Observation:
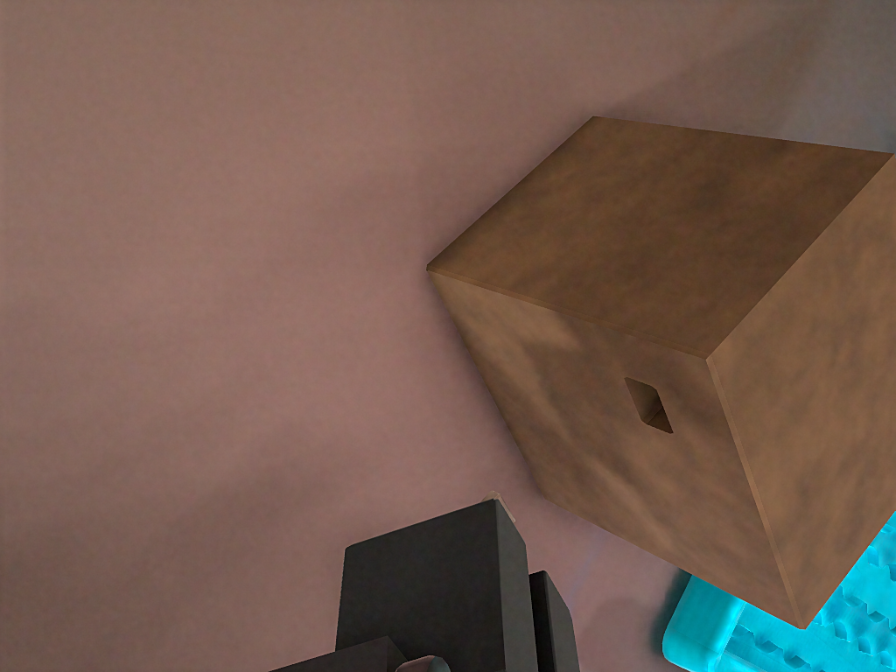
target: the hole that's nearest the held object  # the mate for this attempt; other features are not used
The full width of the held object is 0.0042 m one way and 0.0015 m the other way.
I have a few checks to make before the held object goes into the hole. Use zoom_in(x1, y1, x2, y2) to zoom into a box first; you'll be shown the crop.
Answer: zoom_in(430, 230, 740, 540)
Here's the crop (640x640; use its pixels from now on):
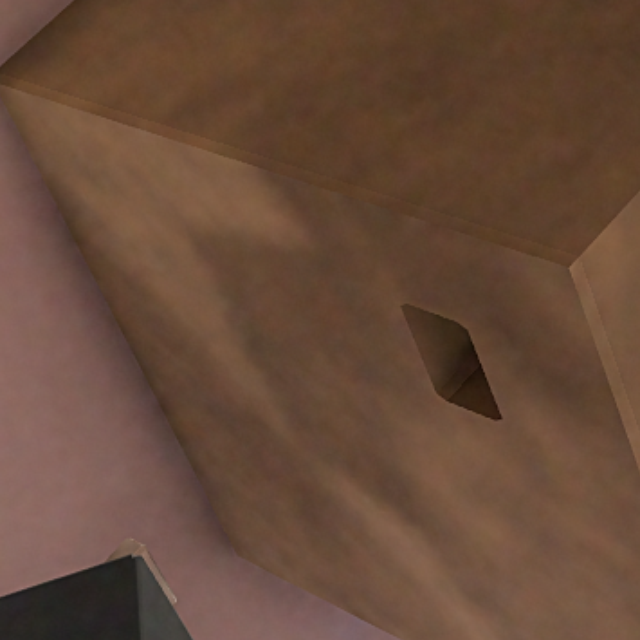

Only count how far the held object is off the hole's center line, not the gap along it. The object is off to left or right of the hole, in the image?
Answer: Left

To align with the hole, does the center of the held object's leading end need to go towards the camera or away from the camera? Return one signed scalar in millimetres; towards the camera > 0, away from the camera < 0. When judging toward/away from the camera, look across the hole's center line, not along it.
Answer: 0
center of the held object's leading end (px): (153, 568)
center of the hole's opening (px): (451, 362)
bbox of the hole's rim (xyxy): [398, 300, 504, 424]
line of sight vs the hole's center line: 64°
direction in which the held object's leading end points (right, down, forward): [0.66, -0.64, 0.38]

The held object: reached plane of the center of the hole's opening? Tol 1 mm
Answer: no
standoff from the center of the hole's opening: 19 mm
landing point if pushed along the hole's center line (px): (397, 310)
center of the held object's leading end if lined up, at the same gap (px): (209, 624)
